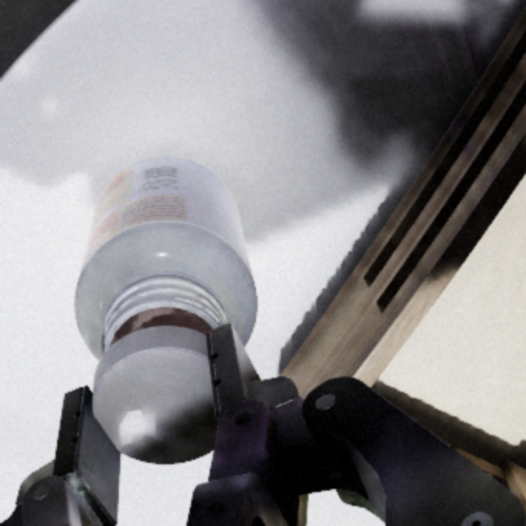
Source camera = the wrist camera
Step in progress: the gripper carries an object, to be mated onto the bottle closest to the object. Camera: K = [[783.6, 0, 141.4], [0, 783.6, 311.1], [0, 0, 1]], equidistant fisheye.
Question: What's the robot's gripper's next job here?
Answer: Shift the object 8 mm toward the camera. Then slide it straight on.
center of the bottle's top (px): x=165, y=356
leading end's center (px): x=165, y=386
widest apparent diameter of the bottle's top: 126 px
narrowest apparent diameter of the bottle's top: 105 px
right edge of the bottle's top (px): x=228, y=356
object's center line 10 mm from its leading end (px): x=166, y=408
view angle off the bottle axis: 33°
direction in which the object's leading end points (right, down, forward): [0.01, -0.51, 0.86]
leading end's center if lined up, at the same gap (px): x=165, y=363
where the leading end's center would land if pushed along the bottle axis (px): x=165, y=379
